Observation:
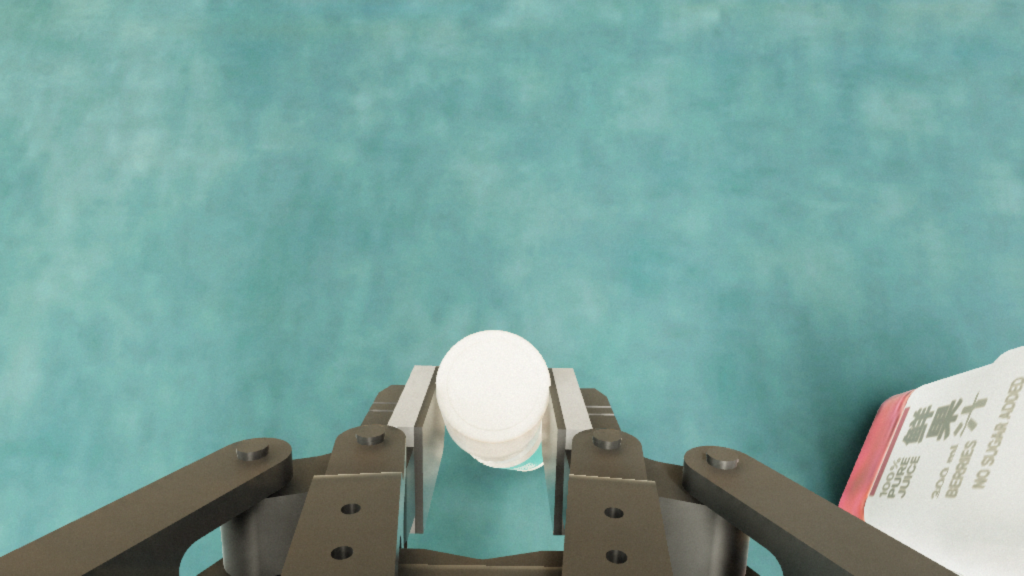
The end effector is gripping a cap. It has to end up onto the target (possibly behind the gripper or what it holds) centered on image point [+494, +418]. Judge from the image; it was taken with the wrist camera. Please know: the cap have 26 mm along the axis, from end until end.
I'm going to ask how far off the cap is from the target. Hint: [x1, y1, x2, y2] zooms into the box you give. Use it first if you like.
[410, 320, 600, 510]
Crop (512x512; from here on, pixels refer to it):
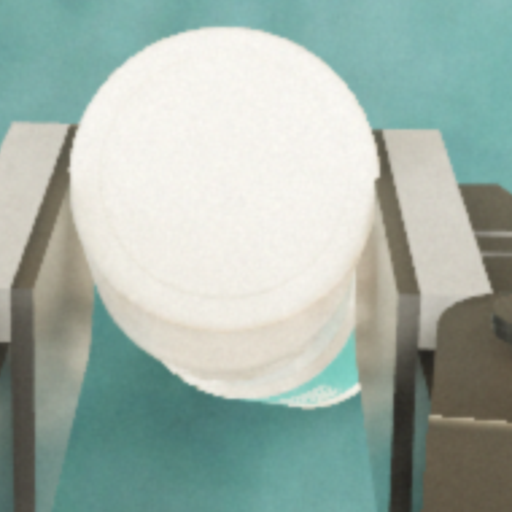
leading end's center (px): (222, 238)
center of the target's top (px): (228, 264)
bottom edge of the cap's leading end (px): (221, 375)
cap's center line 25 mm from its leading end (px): (224, 175)
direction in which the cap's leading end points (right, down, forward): [-0.03, 0.38, 0.93]
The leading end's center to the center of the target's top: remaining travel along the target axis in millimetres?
Can't tell exactly from nearly end-on: roughly 0 to 9 mm. A side view would help.
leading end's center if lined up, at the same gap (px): (220, 259)
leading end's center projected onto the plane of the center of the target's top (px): (230, 244)
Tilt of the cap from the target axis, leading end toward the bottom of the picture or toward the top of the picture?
down
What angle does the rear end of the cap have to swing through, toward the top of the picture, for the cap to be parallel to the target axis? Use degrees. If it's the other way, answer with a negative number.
-5
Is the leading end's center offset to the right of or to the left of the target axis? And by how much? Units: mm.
right, 0.2 mm
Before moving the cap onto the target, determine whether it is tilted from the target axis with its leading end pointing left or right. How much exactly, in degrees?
left, 9°
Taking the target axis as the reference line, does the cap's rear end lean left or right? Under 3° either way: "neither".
right
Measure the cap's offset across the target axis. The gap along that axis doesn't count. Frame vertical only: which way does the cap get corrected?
Toward the bottom
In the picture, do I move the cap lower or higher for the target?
Move it lower in the picture.
